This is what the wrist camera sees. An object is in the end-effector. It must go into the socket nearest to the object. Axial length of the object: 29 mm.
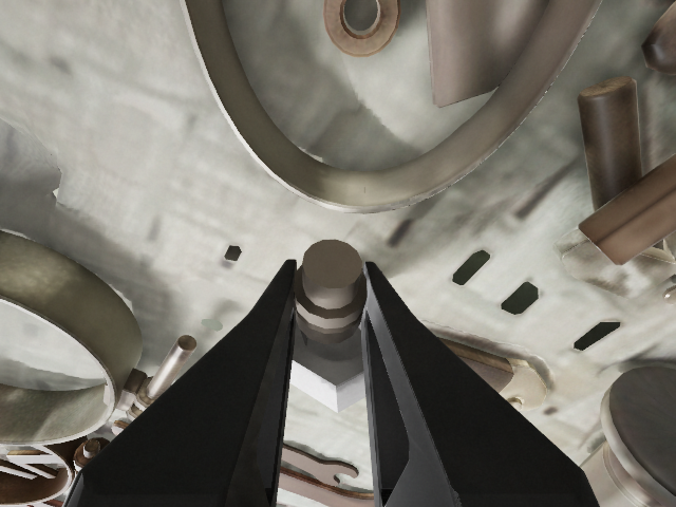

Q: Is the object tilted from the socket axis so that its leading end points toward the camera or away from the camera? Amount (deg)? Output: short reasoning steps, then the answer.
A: If it were straight, the object would be seen about 32° from end-on
It's seen about 27° from end-on
Its rear end leans 32 - 27 = 5° toward the camera, so its leading end points away from the camera
Answer: away, 5°

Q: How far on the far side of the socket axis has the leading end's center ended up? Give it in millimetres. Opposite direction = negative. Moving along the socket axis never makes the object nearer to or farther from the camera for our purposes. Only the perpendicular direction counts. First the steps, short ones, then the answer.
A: Leading end at (328, 312), socket at (337, 326)
Gap along the axis ≈ 4.0 mm
Pushed straight in, it lands at (328, 319)
Its miss has a component of 7.7 px away from the camera
Scale that way ≈ 2.62 px/mm
Offset = 7.7 / 2.62 = 2.9 mm
Answer: +2.9

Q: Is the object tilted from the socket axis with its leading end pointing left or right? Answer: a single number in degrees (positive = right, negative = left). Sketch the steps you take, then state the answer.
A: Leading end at (328, 312)
20 mm back along its center line: (331, 280)
If it were straight, that would be at (325, 274)
The difference has a component of 6.1 px right
At about 3.51 px/mm, that's 6.1 / 3.51 = 1.7 mm
Its rear end leans asin(1.7 / 20) = 5° that way, so its leading end points left
Answer: -5

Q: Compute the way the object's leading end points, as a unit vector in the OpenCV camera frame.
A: [-0.07, 0.59, 0.81]

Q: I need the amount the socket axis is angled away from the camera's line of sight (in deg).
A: 30°

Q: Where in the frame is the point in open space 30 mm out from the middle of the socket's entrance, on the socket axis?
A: (335, 268)

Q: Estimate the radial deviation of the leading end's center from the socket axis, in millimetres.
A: 4.1 mm

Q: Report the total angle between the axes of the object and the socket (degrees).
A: 8°
